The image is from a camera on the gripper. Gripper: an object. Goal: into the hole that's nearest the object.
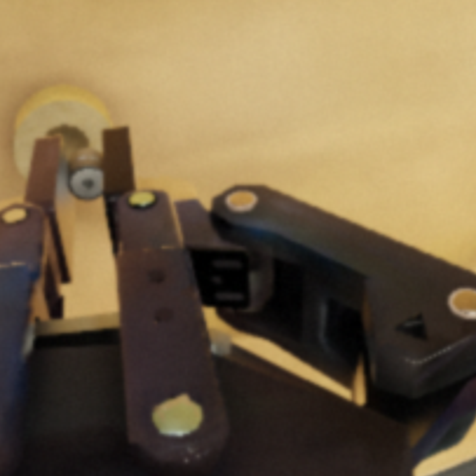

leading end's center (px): (87, 165)
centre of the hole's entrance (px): (64, 149)
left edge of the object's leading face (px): (67, 167)
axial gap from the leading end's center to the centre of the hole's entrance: 22.8 mm
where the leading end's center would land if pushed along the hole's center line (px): (82, 134)
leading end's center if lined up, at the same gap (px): (67, 181)
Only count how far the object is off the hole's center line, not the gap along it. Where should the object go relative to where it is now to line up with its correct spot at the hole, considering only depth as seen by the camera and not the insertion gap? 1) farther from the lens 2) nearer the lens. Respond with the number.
1
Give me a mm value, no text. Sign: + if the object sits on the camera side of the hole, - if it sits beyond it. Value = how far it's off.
3.9
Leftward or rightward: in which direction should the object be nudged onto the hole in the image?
Leftward
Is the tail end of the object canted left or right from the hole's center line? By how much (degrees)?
3.3° left
